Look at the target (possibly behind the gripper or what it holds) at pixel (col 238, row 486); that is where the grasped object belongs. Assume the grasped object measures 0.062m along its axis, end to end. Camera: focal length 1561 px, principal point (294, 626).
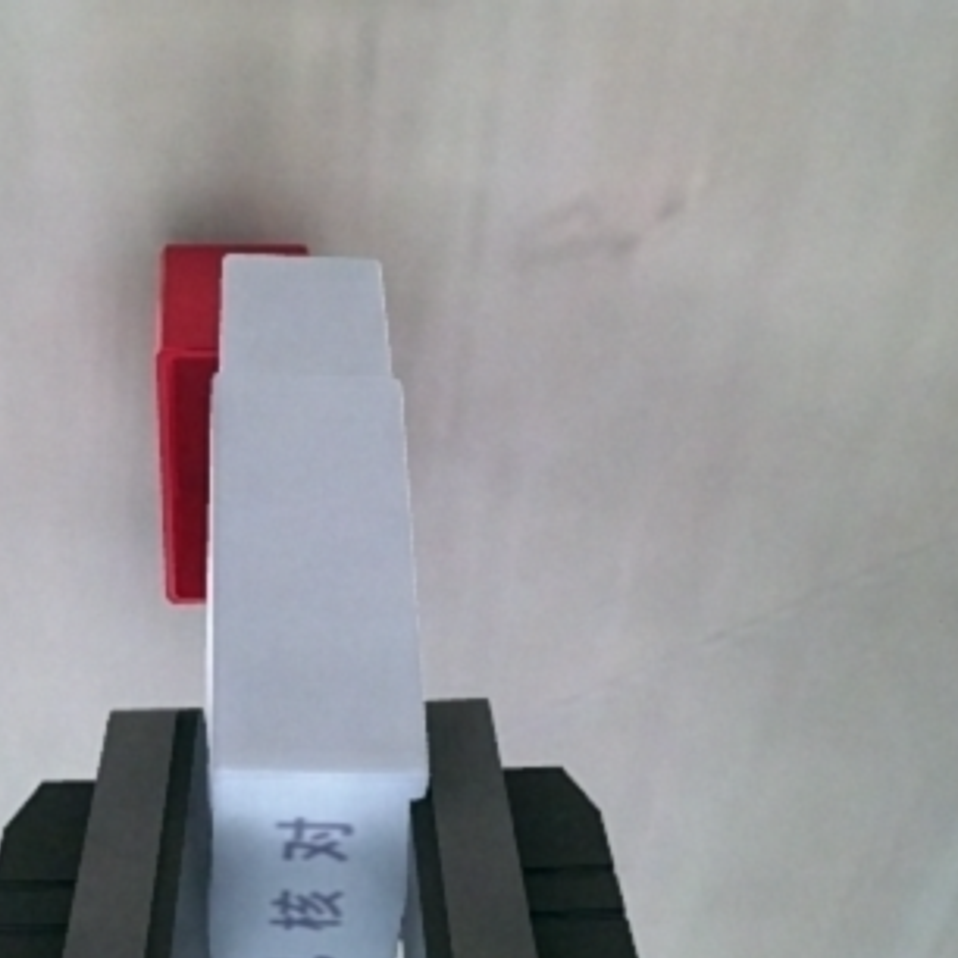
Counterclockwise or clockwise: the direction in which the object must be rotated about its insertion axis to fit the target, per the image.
counterclockwise

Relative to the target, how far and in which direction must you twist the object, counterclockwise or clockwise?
Twist it 2° counterclockwise.

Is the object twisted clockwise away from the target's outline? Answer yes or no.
Yes

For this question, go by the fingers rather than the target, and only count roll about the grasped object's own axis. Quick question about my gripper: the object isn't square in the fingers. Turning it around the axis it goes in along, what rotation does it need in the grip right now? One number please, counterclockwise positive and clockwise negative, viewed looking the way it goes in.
6°

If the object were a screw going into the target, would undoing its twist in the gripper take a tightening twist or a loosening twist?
It would take a loosening twist of 6 degrees.

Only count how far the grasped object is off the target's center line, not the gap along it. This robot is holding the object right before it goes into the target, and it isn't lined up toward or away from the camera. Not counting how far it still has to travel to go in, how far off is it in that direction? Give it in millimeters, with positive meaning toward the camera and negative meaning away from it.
+18 mm

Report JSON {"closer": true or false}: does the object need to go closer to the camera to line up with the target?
{"closer": false}

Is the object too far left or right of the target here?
right

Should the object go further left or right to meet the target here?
left
